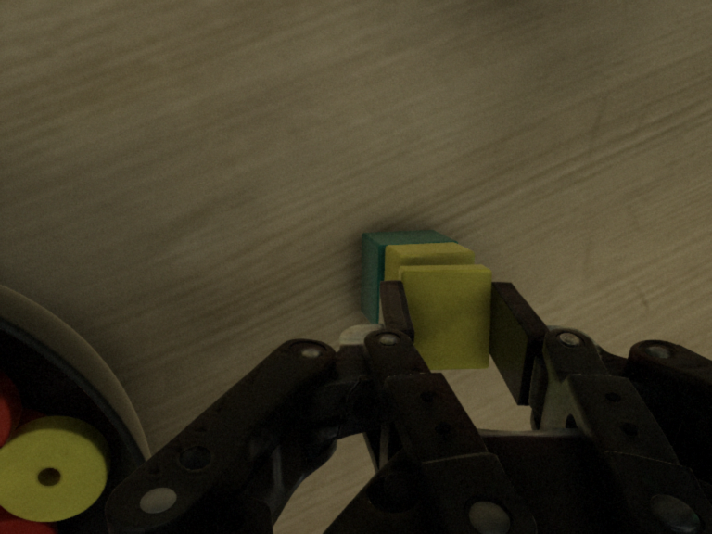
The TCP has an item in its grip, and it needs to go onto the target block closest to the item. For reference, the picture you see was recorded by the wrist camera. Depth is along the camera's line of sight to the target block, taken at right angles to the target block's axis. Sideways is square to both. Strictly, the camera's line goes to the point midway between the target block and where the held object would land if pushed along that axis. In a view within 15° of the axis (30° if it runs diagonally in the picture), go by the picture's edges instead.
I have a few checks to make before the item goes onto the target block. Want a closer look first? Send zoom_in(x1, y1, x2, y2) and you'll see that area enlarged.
zoom_in(350, 210, 540, 400)
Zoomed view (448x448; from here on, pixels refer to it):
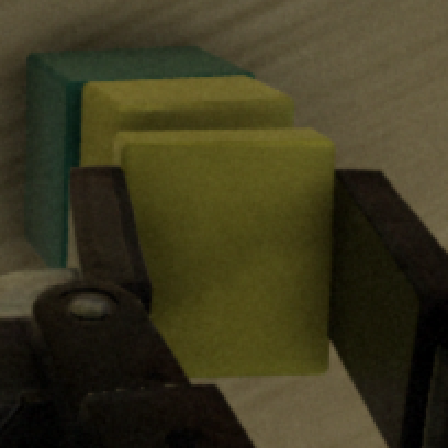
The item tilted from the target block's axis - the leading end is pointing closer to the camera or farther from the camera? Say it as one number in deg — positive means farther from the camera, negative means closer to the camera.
+14
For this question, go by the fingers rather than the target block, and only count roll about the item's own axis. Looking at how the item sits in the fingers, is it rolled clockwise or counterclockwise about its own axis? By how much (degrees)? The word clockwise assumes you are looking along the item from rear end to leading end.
1° counterclockwise
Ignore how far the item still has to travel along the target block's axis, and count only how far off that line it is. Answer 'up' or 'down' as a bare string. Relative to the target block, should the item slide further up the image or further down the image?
up
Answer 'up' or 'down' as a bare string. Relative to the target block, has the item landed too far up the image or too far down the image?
down
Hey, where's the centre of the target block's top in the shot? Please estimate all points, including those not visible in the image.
[203, 209]
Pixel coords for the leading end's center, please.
[212, 242]
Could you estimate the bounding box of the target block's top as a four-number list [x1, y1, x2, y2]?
[109, 97, 299, 320]
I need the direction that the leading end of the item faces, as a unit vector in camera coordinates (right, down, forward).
[-0.03, -0.16, 0.99]
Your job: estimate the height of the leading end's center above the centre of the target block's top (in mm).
9.0
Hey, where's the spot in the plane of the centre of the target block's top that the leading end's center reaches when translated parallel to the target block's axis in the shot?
[187, 221]
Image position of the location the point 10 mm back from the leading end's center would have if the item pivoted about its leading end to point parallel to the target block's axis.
[243, 267]
